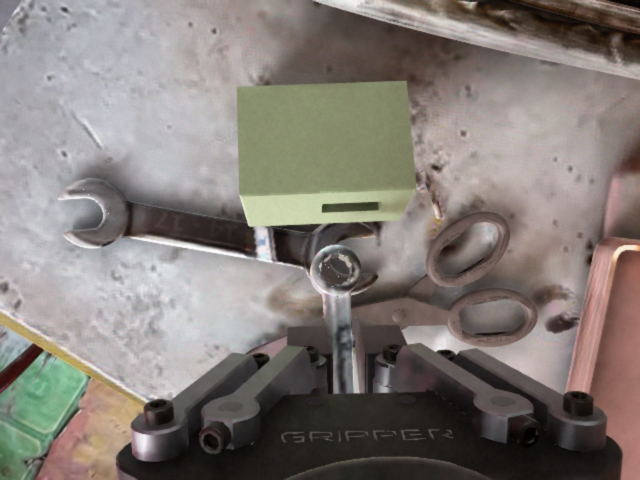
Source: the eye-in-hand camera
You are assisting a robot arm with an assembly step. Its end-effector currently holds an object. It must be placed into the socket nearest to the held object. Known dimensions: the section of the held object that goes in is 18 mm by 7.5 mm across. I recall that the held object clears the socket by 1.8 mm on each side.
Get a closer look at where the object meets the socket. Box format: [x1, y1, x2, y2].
[210, 190, 450, 430]
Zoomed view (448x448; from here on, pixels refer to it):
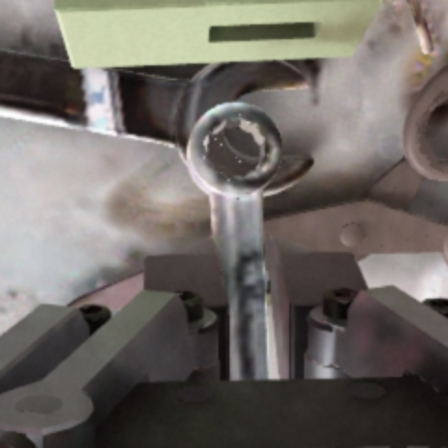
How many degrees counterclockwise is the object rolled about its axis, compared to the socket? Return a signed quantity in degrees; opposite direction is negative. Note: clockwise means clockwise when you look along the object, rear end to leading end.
-3
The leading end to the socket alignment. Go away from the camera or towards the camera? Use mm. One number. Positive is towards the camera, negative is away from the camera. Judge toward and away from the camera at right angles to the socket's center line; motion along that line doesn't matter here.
1.9
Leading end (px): (232, 105)
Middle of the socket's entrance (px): (263, 32)
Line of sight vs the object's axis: 77 deg
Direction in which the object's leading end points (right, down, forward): [-0.05, -0.97, 0.24]
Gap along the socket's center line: 13.9 mm
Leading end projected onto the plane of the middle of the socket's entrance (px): (228, 37)
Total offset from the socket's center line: 7.3 mm
